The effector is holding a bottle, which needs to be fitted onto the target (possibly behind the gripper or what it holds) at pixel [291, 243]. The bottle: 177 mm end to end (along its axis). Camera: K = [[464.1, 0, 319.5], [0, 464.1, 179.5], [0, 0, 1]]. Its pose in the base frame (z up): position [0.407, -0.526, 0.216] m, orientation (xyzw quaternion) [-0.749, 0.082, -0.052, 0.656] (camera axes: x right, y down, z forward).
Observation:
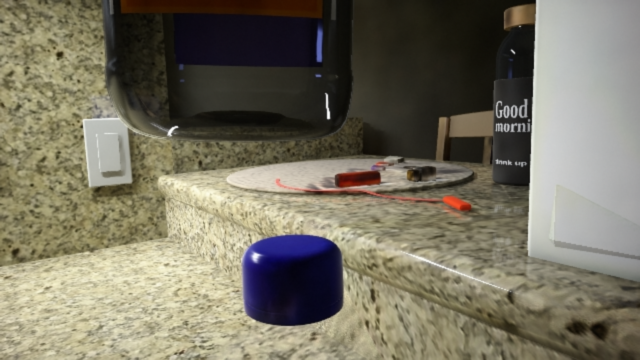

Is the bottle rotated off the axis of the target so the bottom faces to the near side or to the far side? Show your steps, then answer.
If it were straight, the bottle would be seen about 88° from end-on
It's seen about 85° from end-on
Its upper end leans 88 - 85 = 3° to the near side, so its bottom points to the far side
Answer: Far side

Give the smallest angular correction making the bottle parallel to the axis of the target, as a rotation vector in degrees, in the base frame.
[-3, -2, 0]

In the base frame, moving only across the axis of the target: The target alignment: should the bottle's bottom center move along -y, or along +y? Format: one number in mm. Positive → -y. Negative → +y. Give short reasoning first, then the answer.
Move right ≈ 13.4 mm, along [1.00, -0.07, 0.00]
Move to the far side ≈ 5.7 mm, along [0.07, 1.00, 0.00]
y: 13.4 × -0.07 + 5.7 × 1.0 = 4.8 mm
Answer: -4.8

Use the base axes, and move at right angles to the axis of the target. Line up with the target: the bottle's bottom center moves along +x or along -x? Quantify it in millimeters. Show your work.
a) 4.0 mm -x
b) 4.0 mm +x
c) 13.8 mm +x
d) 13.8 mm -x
Move right ≈ 13.4 mm, along [1.00, -0.07, 0.00]
Move to the far side ≈ 5.7 mm, along [0.07, 1.00, 0.00]
x: 13.4 × 1.0 + 5.7 × 0.07 = 13.8 mm
Answer: c

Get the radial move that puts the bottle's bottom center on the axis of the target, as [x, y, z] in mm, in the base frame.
[13.8, 4.7, 0.0]

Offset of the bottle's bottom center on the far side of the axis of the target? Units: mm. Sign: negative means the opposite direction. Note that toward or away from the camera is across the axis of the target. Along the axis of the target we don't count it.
-5.7

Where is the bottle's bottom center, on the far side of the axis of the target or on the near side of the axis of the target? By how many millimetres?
Near side, 5.7 mm
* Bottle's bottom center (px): (240, 133)
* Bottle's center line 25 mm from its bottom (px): (239, 41)
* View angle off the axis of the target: 75°
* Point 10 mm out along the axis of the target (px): (290, 211)
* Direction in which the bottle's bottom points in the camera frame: [-0.02, 0.98, 0.18]
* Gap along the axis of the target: 33.9 mm
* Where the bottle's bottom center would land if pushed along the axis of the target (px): (246, 251)
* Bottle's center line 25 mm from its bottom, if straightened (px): (235, 41)
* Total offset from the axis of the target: 14.6 mm
